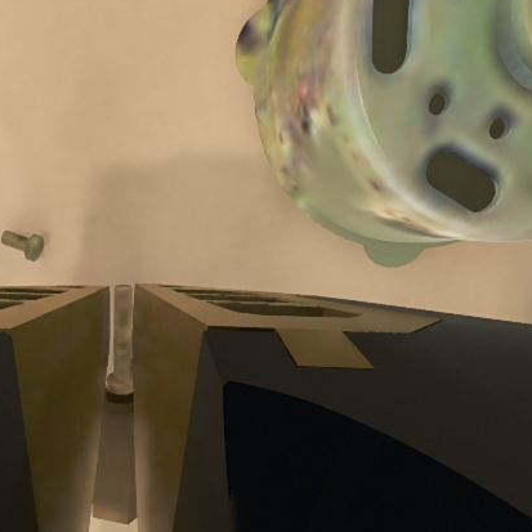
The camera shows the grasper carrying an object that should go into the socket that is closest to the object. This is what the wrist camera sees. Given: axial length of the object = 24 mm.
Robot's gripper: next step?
Tilt the object's tail end 8° to the far side, pivoting on its leading end. Move the object 0.6 mm to the near side. Then push it straight in.
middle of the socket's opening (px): (120, 396)
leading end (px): (121, 386)
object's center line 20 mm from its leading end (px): (123, 302)
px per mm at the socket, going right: 4.5
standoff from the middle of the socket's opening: 2.0 mm
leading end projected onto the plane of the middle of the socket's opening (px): (121, 394)
